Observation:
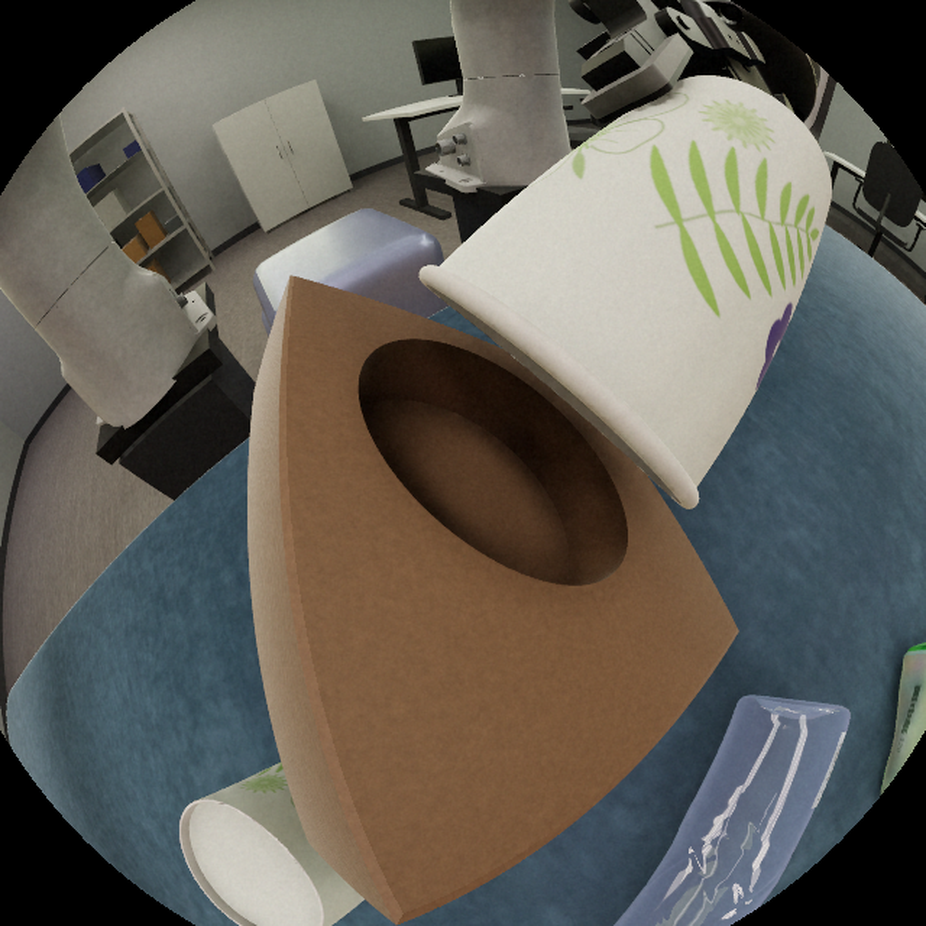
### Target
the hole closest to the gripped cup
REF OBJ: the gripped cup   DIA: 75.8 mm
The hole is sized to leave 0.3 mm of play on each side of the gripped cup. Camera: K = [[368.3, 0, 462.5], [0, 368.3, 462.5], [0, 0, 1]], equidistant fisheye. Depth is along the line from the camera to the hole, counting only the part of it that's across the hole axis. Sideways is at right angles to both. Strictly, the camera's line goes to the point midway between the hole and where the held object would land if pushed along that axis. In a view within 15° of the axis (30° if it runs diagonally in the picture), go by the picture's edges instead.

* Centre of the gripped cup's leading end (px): (556, 393)
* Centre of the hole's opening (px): (515, 438)
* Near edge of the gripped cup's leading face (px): (558, 387)
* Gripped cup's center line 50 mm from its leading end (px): (683, 234)
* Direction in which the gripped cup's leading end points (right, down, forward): [-0.60, 0.74, 0.29]
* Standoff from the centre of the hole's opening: 15 mm
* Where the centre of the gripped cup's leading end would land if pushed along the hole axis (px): (516, 439)
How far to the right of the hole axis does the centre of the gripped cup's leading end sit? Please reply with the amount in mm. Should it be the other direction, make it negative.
0
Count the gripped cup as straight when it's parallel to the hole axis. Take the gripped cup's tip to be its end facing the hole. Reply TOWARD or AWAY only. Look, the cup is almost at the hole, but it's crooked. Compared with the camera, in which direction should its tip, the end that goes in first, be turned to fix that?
AWAY
